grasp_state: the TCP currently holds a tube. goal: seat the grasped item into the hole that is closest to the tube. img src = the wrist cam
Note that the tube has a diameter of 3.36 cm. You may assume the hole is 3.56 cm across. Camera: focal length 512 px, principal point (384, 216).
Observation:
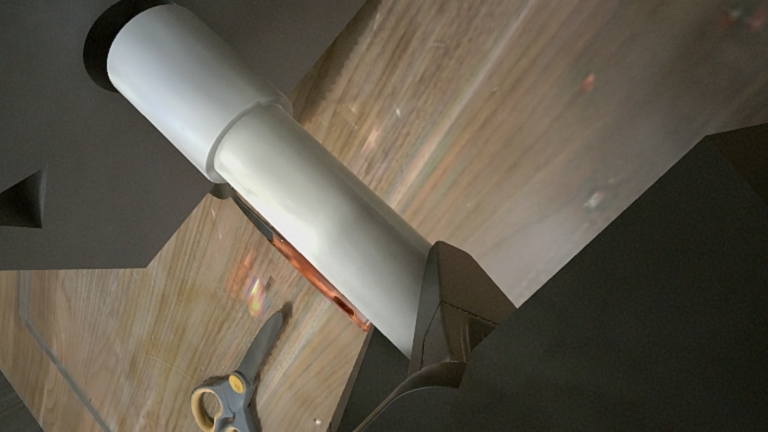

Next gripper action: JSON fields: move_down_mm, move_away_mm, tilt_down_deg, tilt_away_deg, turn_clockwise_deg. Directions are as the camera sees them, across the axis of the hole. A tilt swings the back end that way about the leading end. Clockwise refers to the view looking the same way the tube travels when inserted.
{"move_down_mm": 2.5, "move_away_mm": 0.1, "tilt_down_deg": 1, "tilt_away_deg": -4, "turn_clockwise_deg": 0}
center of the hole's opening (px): (139, 46)
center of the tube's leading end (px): (157, 52)
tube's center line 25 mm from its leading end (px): (209, 101)
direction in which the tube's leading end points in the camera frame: [-0.72, -0.66, 0.18]
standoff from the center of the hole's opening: 6 mm
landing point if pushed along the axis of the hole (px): (145, 41)
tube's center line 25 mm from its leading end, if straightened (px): (206, 100)
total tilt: 4°
